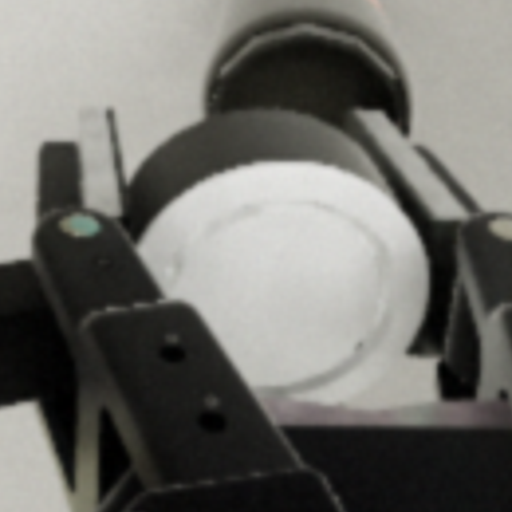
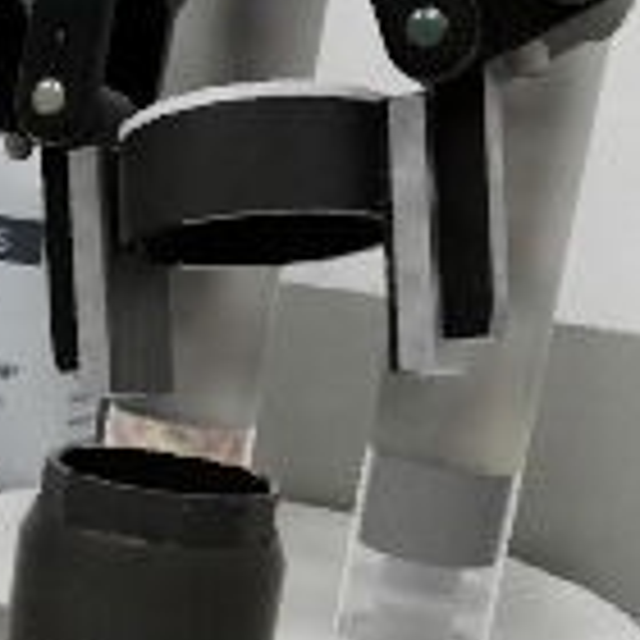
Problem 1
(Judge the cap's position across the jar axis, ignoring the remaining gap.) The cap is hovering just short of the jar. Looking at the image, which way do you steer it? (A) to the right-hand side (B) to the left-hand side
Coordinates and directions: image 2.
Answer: B

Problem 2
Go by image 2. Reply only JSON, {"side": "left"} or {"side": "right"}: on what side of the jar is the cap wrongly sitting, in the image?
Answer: {"side": "right"}

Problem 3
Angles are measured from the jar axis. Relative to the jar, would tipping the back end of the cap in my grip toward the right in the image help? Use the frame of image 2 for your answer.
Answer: Yes

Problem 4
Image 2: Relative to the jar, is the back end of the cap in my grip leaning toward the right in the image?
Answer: No

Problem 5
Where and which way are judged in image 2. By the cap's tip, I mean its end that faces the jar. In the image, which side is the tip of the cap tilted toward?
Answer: Right

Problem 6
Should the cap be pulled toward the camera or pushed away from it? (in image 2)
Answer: pulled

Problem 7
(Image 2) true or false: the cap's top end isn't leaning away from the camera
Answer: false

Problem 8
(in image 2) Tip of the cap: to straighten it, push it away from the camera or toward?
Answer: Away

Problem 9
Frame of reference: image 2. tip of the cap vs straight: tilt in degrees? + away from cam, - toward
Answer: -12°
